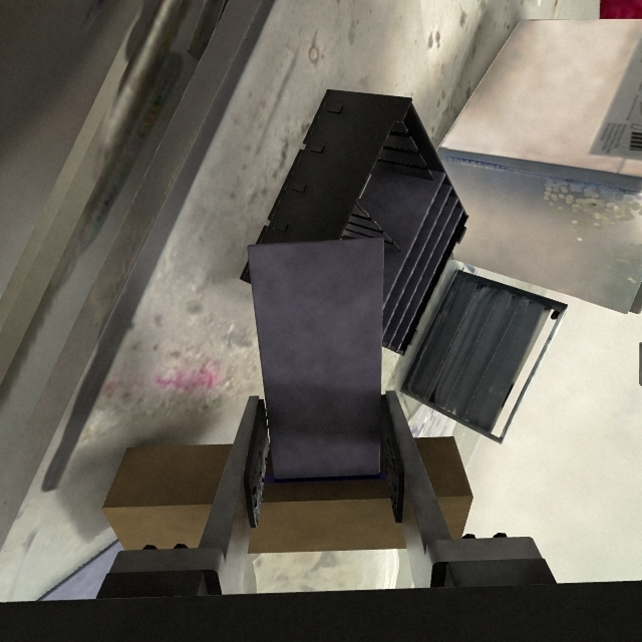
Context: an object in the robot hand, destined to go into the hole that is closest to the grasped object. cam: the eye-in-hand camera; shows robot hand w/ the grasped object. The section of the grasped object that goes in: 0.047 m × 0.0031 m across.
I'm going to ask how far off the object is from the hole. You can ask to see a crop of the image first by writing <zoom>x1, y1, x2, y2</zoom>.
<zoom>170, 180, 530, 540</zoom>
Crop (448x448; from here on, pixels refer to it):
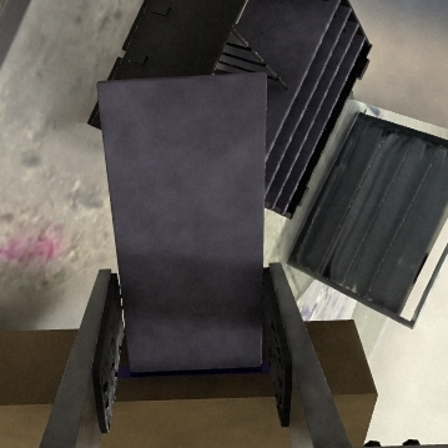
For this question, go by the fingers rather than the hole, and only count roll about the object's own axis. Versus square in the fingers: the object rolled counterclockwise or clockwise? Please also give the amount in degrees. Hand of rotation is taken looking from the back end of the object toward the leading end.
counterclockwise, 1°
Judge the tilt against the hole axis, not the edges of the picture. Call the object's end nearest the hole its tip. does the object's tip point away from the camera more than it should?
no
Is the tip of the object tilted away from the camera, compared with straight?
No
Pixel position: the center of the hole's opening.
(195, 369)
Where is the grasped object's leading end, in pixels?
(195, 368)
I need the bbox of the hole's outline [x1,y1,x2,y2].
[128, 363, 262, 376]
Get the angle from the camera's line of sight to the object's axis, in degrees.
45°
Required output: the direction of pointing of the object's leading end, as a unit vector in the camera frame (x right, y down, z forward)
[0.04, 0.90, 0.43]
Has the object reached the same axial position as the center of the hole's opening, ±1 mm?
yes
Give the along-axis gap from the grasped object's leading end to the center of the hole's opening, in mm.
0.8 mm
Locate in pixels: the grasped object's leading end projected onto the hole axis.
(195, 368)
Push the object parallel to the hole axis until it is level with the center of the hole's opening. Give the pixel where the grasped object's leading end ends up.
(195, 369)
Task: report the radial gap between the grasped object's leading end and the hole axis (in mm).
0.0 mm
